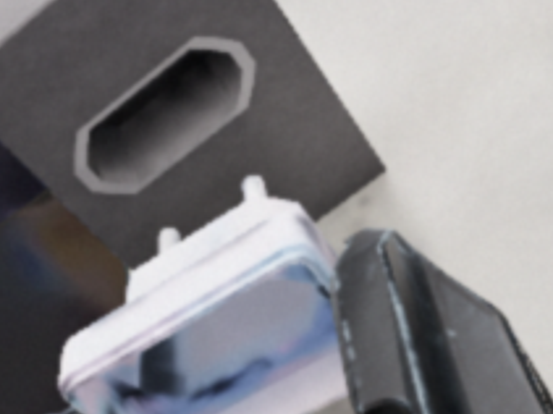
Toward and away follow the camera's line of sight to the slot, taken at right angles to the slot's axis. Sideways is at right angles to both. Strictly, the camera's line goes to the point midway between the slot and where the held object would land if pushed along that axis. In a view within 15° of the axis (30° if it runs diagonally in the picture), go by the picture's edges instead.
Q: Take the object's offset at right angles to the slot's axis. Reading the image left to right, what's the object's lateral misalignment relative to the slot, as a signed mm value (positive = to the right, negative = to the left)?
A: +1.0 mm
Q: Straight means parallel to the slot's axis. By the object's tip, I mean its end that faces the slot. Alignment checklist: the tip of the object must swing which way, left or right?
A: left
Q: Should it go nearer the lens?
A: Yes
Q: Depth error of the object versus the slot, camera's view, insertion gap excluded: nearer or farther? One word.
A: farther
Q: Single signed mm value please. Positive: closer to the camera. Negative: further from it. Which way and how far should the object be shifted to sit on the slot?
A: 8.6
